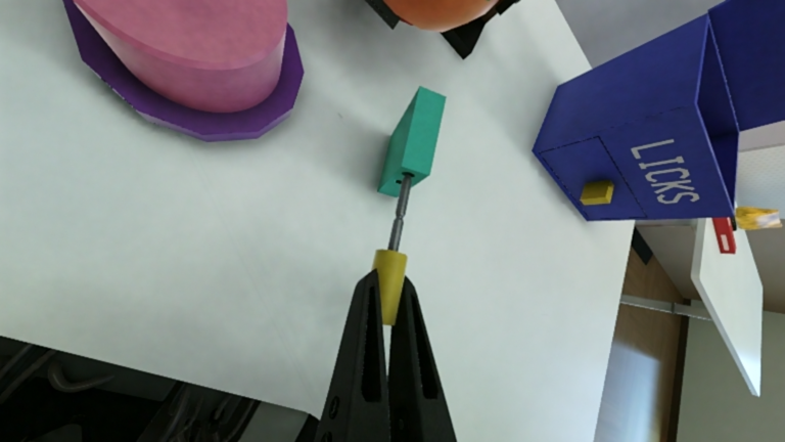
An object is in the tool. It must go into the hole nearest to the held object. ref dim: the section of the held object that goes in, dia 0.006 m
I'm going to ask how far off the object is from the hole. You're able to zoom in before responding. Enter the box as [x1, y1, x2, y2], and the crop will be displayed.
[350, 160, 460, 270]
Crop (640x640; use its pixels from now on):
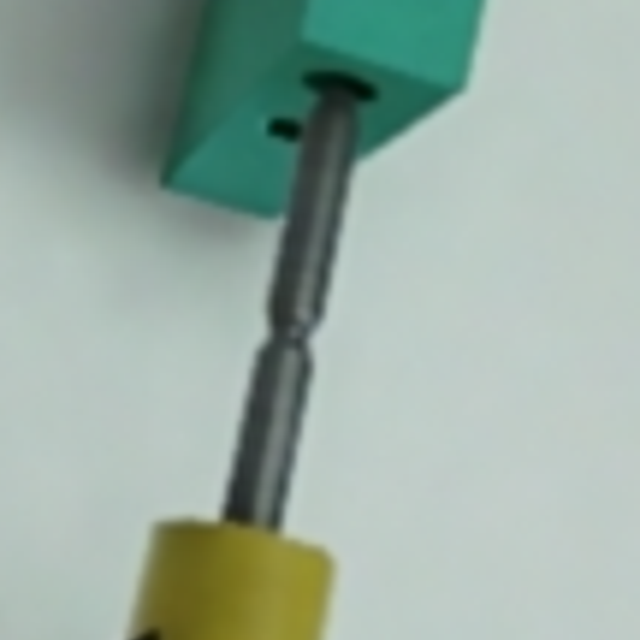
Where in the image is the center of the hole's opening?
(340, 87)
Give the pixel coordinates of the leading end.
(339, 93)
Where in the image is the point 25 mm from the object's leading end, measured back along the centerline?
(293, 318)
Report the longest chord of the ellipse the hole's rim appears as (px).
78
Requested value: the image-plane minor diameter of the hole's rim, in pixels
28
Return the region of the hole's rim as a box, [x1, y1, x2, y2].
[302, 70, 378, 102]
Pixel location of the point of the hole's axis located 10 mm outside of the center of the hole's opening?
(320, 177)
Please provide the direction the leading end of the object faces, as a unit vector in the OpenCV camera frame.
[0.20, -0.94, 0.28]
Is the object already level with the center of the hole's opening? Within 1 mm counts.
Yes
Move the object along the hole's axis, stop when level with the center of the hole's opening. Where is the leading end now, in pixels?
(341, 84)
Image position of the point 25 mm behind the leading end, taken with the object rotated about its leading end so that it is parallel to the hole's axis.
(287, 324)
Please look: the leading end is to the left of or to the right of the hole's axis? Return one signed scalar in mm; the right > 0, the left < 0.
0
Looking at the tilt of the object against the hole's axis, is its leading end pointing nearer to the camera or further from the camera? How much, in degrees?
7 degrees further
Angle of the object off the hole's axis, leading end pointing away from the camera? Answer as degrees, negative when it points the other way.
7
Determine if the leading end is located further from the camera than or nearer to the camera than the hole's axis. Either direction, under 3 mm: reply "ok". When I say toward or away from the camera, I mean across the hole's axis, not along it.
ok
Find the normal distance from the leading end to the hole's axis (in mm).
1
